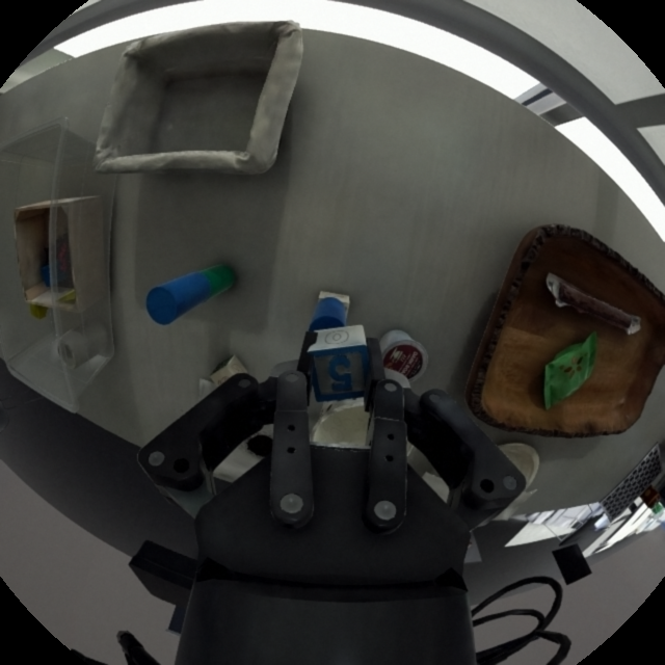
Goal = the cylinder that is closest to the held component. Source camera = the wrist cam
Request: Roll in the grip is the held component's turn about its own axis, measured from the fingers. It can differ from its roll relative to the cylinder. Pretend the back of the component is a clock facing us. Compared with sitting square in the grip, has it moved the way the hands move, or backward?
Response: It has moved backward, 13.2°.
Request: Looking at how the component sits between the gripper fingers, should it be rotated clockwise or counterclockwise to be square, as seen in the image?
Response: Clockwise
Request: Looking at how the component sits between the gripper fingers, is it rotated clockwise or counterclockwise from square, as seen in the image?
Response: Counterclockwise
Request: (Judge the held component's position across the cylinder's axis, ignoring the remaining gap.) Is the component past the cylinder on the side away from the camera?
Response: No
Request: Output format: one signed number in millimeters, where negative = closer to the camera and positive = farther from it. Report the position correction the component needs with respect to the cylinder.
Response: 8.7
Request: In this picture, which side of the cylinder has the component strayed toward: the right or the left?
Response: It has strayed toward the right.
